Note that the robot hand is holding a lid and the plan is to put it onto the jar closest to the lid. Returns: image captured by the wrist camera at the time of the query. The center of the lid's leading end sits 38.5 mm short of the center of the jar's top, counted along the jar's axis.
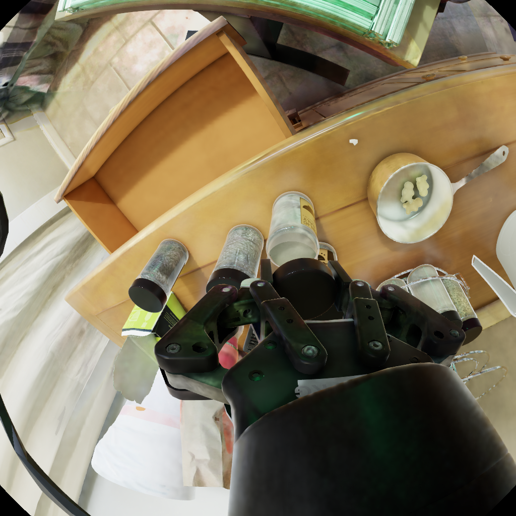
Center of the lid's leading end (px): [301, 285]
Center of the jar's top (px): [292, 252]
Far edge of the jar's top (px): [292, 269]
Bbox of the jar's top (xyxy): [269, 232, 315, 269]
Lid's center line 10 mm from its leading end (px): [303, 295]
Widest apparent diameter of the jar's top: 46 px
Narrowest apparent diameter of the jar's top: 36 px
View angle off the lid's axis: 40 degrees
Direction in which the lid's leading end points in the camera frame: [0.00, -0.54, 0.84]
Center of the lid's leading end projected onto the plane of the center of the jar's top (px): [301, 251]
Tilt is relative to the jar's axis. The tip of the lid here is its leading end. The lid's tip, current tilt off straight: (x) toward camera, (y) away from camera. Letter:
y
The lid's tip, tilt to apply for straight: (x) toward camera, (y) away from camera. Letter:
x
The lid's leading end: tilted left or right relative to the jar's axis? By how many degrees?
8 degrees left
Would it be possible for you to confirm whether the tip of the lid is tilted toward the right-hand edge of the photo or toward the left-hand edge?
It is tilted toward the left-hand edge.
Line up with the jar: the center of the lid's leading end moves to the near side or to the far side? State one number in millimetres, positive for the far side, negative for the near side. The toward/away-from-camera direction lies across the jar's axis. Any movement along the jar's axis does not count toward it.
1.1
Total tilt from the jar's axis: 10 degrees
